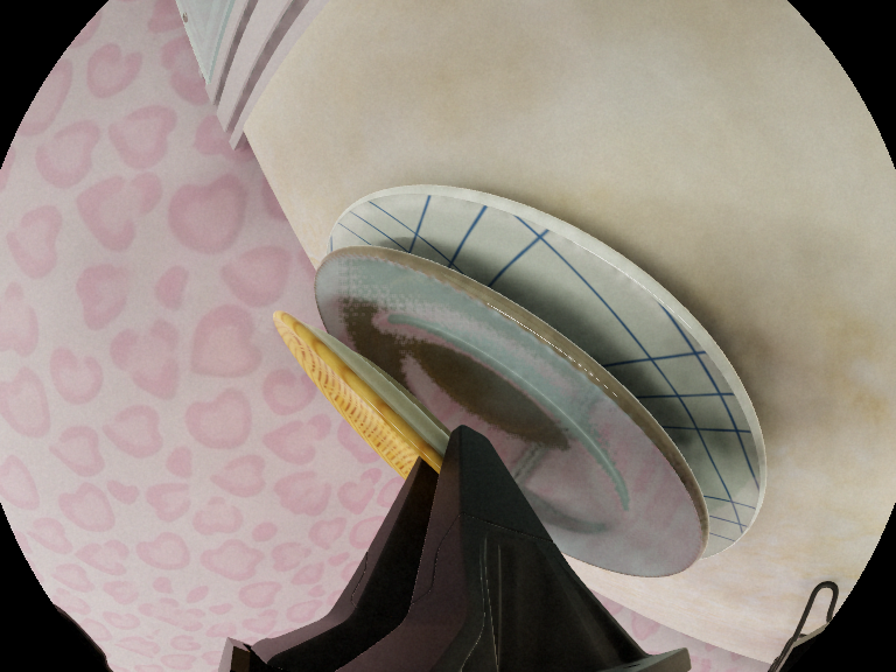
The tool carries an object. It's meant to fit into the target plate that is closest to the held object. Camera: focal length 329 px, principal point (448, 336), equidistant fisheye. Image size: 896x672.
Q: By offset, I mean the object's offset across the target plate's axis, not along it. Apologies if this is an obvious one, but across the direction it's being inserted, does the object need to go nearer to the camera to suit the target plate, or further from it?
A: nearer

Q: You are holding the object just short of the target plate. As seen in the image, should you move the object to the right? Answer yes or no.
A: Yes
